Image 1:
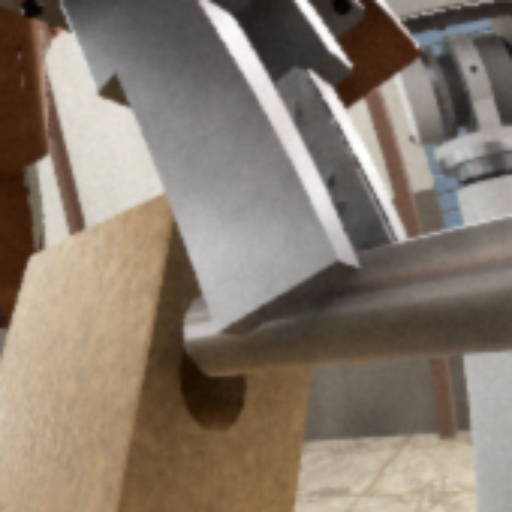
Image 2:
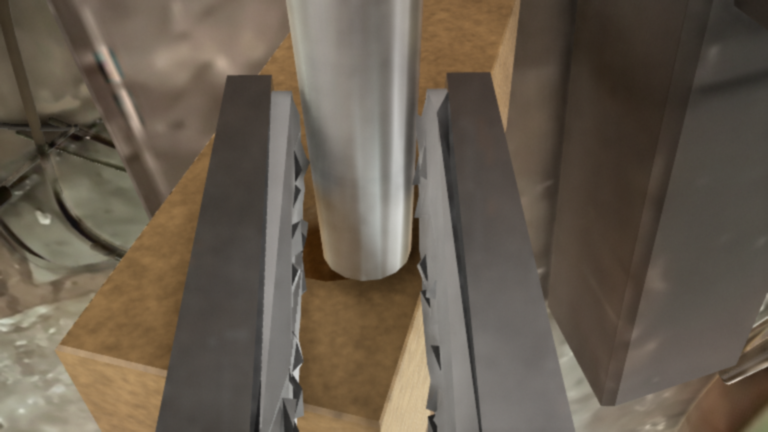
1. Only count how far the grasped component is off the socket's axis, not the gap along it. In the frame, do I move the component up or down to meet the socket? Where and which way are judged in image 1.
down
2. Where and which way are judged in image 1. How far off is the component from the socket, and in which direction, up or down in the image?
6 mm up
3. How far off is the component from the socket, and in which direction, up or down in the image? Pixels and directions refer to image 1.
6 mm up
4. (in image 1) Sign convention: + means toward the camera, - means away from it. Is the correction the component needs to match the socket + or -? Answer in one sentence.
The correction is -.
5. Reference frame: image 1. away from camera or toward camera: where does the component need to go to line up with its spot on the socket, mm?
away from camera, 4 mm
